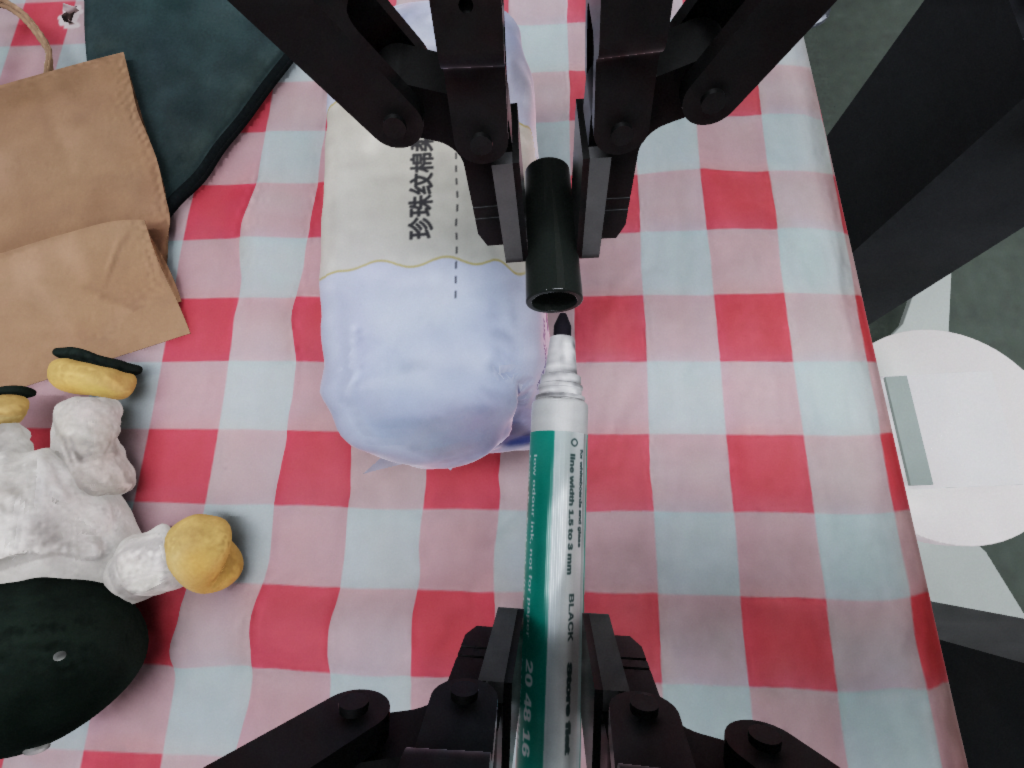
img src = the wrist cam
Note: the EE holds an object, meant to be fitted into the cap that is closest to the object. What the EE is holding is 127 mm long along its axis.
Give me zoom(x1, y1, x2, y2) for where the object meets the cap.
zoom(500, 260, 660, 420)
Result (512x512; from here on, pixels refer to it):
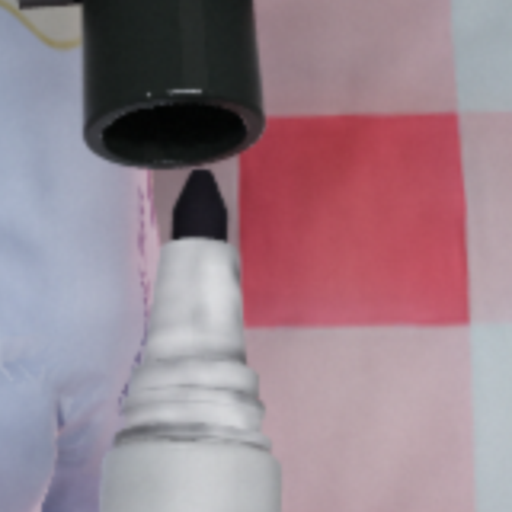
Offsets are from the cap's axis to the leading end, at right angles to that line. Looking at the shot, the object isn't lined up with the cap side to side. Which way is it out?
Right
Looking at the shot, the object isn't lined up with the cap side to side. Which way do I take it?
Left
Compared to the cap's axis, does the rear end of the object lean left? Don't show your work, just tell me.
Yes
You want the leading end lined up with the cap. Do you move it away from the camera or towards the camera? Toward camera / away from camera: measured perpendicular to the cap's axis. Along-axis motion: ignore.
Towards
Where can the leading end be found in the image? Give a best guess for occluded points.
x=201, y=170
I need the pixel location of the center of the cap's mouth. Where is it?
x=174, y=134
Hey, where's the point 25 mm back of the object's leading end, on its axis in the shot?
x=192, y=439
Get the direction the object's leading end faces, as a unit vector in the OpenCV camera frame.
[0.05, -0.97, 0.22]
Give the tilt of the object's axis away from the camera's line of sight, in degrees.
69.7 deg
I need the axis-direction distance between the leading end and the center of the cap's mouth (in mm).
2 mm
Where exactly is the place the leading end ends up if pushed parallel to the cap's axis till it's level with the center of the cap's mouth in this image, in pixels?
x=200, y=151
